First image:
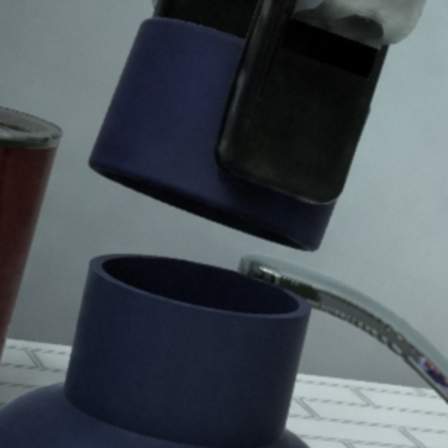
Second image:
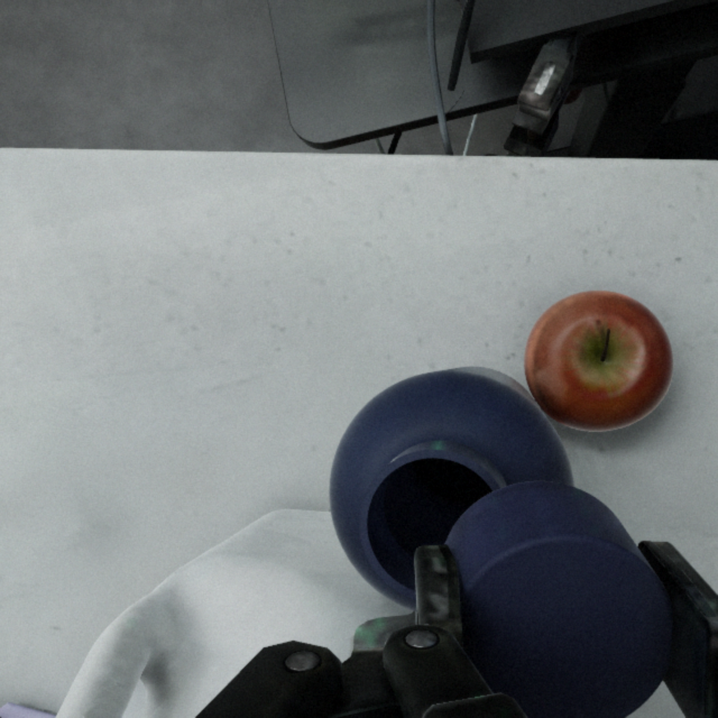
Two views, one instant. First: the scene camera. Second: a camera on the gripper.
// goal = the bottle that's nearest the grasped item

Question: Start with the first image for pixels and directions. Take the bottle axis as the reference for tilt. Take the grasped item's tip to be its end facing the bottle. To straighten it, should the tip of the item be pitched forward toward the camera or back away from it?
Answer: The tip should be pitched back away from the camera.

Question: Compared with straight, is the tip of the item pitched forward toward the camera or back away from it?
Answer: The tip is pitched forward toward the camera.

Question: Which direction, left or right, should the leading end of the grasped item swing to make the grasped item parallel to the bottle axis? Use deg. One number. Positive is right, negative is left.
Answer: 9

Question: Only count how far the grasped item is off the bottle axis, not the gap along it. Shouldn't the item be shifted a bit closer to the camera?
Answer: Yes

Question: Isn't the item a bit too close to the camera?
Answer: No

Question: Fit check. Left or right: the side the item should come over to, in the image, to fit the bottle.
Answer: Right

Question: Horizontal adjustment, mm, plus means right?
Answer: 2 mm

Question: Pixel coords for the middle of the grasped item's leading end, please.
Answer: [201, 210]

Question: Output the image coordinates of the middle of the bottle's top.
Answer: [201, 284]

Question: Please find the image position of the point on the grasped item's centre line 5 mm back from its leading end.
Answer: [212, 183]

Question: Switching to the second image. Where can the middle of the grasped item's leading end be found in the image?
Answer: [535, 569]

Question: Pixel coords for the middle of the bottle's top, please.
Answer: [434, 526]

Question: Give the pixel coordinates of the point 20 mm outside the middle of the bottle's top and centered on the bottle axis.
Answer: [425, 546]

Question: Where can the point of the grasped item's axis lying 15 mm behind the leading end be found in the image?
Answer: [548, 605]

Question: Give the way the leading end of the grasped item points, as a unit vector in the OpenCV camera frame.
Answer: [0.04, -0.22, 0.97]

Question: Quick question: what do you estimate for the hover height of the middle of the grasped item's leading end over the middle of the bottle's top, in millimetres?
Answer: 8

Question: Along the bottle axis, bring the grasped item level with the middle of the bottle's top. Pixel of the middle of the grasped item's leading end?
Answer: [534, 560]

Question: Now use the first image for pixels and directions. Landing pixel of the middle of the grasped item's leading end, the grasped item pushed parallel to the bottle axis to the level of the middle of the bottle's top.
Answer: [192, 255]

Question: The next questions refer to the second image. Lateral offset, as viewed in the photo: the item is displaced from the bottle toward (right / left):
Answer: Right

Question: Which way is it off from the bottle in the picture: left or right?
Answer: Right
